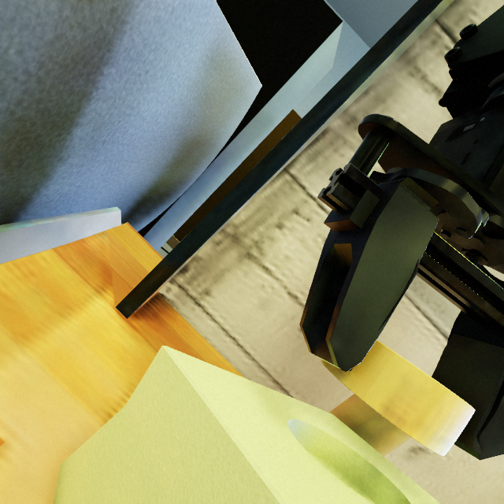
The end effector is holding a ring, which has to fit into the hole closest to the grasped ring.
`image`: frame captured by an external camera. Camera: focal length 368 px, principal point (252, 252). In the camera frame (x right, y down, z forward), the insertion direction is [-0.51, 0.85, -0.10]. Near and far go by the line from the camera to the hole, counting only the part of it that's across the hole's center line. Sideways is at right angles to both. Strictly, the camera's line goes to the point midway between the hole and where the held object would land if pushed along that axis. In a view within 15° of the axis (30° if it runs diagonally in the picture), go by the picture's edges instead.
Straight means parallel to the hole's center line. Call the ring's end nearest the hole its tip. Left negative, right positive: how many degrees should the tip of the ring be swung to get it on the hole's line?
5.7°
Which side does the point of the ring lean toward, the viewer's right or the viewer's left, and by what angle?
The viewer's left, 5.7°
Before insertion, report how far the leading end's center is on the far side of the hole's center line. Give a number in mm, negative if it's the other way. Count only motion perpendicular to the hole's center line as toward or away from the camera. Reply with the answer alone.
-5
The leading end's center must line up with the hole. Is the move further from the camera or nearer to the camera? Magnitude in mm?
further, 5 mm
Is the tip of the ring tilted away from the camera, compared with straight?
Yes
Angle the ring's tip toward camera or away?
toward
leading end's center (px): (377, 402)
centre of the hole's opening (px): (347, 462)
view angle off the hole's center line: 77.5°
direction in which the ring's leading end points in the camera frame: [-0.58, 0.82, -0.03]
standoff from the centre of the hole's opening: 20 mm
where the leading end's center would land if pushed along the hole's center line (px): (344, 465)
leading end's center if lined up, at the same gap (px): (379, 402)
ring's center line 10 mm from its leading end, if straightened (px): (393, 373)
